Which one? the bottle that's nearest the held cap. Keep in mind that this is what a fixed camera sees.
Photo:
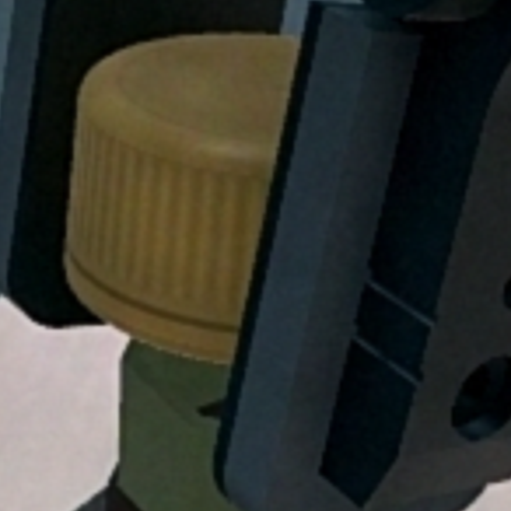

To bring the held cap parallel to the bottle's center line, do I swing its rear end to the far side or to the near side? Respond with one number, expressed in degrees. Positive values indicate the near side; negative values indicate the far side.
+7

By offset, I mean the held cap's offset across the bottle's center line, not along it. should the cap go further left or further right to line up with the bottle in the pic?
further right

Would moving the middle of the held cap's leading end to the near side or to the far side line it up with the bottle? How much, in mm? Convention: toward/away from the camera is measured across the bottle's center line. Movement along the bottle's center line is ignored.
1.8 mm to the near side

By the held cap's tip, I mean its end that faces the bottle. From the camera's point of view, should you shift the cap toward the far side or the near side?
The near side
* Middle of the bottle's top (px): (284, 346)
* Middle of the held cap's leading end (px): (266, 280)
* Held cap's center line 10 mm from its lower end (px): (275, 165)
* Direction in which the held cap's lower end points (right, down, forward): [-0.12, 0.90, 0.42]
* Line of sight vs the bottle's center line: 55°
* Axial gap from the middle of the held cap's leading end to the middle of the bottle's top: 5.1 mm
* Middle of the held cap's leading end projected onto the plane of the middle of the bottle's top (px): (262, 332)
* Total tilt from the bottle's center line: 7°
